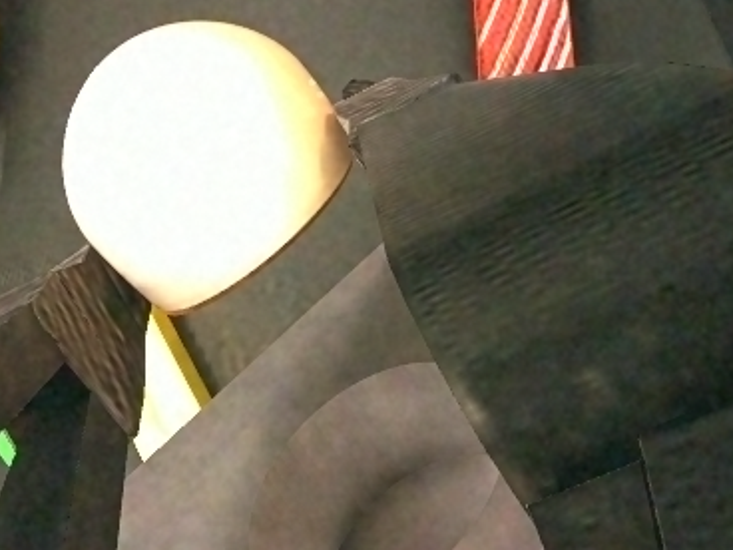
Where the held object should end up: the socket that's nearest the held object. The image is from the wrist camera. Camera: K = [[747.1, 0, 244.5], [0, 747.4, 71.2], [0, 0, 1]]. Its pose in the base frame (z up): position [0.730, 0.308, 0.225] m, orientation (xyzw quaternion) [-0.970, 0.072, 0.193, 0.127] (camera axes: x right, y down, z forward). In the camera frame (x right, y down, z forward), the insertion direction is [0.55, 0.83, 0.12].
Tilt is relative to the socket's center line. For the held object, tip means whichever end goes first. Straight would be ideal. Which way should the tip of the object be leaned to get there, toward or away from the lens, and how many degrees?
Away from the lens, 2°
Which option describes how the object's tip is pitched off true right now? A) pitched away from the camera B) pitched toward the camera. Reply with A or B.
B
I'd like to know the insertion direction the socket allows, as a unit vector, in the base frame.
[0.30, -0.81, -0.51]
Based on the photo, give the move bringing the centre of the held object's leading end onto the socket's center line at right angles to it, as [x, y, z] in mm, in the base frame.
[-2.1, -5.3, 7.3]
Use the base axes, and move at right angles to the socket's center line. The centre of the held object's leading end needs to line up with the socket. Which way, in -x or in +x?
-x
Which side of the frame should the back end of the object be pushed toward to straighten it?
Right
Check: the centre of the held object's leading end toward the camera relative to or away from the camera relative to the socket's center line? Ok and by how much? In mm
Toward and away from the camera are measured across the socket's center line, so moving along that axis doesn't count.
Away, 6.4 mm
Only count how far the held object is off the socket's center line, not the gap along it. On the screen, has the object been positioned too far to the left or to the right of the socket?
It has been positioned too far to the right.
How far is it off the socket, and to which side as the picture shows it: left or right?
6.7 mm to the right
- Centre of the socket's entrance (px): (370,469)
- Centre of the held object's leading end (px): (258,222)
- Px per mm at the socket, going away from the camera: 4.6
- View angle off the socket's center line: 55°
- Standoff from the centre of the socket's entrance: 36.5 mm
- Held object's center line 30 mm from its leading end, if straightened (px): (140,49)
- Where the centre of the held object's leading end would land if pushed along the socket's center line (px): (390,417)
